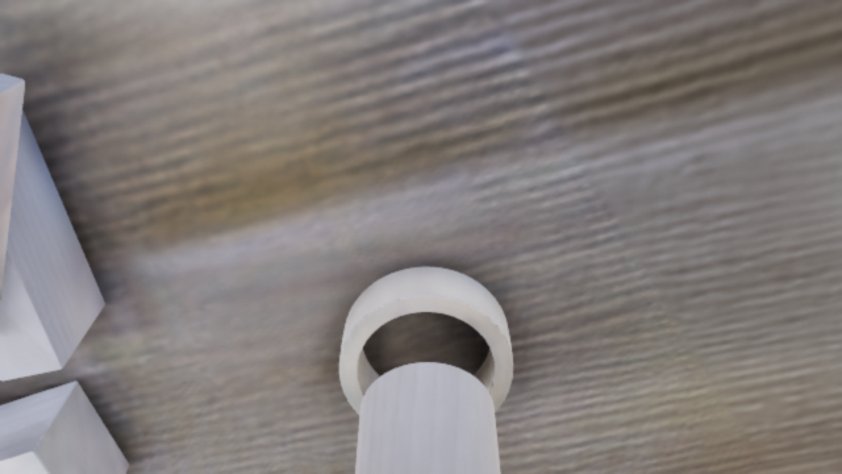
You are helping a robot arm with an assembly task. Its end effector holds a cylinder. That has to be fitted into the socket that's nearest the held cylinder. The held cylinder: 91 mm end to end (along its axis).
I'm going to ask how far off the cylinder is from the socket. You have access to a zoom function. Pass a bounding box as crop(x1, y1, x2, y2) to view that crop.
crop(270, 244, 500, 474)
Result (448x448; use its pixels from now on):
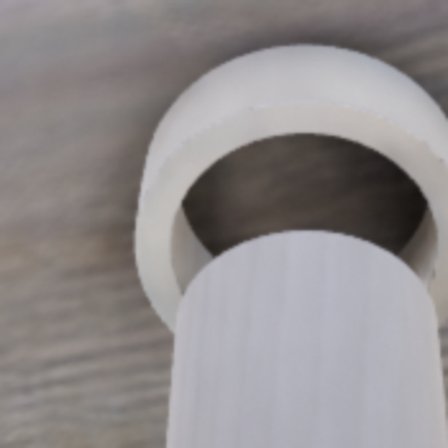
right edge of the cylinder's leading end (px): x=437, y=330
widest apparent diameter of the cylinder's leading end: 260 px
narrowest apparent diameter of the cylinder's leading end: 192 px
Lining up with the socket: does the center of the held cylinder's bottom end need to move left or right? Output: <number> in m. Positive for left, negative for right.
0.0003
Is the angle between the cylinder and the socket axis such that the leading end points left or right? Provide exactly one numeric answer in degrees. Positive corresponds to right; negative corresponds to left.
0
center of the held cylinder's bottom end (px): x=306, y=330
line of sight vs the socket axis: 34 deg
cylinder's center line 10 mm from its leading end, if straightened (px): x=306, y=384
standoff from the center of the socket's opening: 0.0137 m
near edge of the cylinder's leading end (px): x=307, y=230
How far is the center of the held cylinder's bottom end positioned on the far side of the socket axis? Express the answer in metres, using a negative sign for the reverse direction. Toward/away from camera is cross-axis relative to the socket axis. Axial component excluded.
0.0022
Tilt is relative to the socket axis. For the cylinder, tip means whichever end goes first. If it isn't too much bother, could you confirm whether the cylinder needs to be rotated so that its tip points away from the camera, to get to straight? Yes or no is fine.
Yes
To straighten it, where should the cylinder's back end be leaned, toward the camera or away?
It should be leaned toward the camera.
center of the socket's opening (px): x=304, y=248
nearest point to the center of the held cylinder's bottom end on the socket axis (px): x=303, y=314
